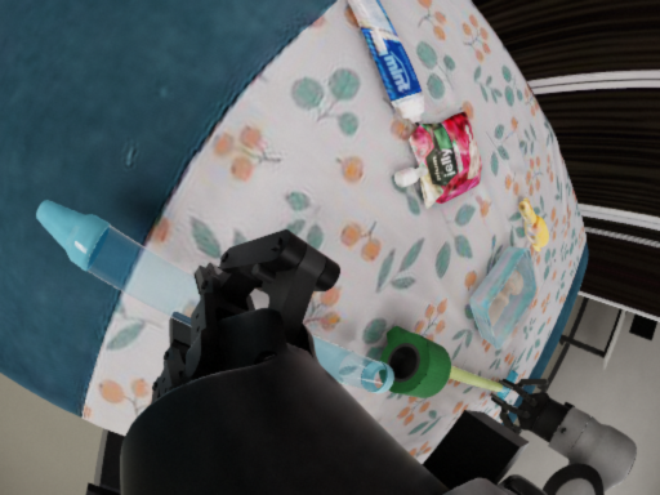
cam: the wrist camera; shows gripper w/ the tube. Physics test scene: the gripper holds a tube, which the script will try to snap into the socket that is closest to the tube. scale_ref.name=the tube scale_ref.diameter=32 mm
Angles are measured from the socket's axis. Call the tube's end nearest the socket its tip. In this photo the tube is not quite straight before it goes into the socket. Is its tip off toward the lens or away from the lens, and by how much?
Away from the lens, 3°

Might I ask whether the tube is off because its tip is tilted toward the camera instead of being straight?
No

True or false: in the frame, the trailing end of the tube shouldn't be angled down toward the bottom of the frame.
False

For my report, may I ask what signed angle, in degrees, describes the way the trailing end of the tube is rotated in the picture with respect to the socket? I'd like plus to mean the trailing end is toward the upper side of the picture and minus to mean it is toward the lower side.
+2°

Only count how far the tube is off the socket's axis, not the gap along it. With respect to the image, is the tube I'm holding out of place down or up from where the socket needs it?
down

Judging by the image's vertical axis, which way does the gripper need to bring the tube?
Up

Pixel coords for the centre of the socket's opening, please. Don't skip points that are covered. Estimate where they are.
x=402, y=362

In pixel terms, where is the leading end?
x=382, y=378

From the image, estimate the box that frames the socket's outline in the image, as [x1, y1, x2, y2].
[389, 346, 417, 378]

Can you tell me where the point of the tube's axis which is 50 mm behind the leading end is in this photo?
x=348, y=368

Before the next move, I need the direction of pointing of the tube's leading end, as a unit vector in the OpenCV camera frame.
[0.70, 0.49, 0.51]

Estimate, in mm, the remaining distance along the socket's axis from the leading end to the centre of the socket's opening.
24 mm

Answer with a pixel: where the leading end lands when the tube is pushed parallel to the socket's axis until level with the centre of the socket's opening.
x=396, y=382
